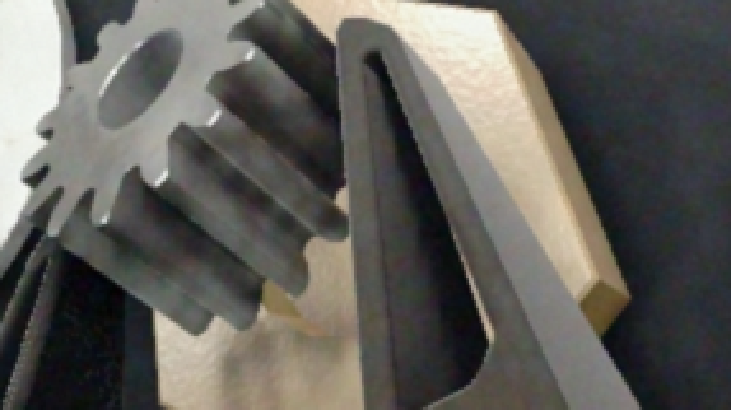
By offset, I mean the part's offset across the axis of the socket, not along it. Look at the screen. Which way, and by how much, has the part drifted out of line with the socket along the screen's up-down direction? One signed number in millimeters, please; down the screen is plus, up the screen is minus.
+1 mm
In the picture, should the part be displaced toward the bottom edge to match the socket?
No
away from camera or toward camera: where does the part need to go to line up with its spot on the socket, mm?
away from camera, 9 mm
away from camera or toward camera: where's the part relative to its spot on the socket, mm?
toward camera, 9 mm
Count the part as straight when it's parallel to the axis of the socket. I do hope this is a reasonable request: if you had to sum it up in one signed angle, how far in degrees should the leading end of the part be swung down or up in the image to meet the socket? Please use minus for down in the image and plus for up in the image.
+14°
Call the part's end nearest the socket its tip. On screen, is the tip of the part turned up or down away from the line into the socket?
down
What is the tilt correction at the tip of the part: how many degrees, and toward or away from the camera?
22° away from the camera
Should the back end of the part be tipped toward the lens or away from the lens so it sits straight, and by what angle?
Toward the lens, 22°
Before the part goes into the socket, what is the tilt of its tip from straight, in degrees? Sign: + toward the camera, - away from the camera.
+22°
